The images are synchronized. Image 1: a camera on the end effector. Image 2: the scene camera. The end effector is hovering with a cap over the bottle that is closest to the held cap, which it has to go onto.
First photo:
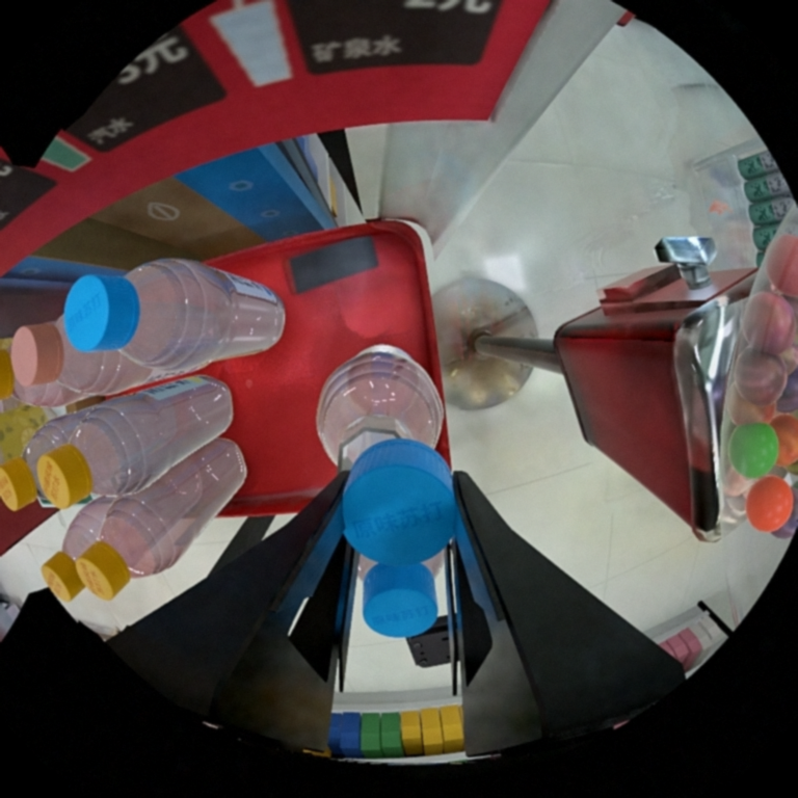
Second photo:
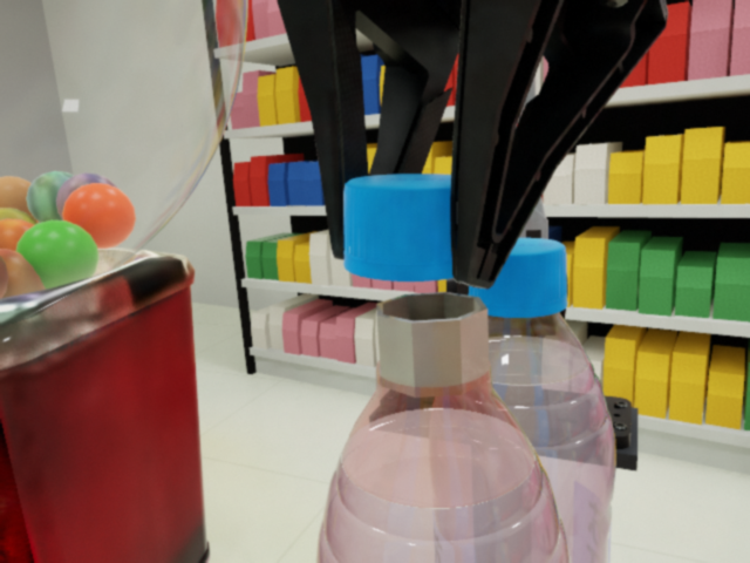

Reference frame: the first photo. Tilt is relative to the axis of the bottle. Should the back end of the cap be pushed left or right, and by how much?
Right, 4°
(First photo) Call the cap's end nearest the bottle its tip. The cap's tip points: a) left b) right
b
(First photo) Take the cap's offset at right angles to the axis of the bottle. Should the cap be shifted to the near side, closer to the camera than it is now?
Yes
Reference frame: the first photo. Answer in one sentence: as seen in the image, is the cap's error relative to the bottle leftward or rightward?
Its error is rightward.
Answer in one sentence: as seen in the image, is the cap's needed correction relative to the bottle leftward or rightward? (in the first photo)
Its needed correction is leftward.
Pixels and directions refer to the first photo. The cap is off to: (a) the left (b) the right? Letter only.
b
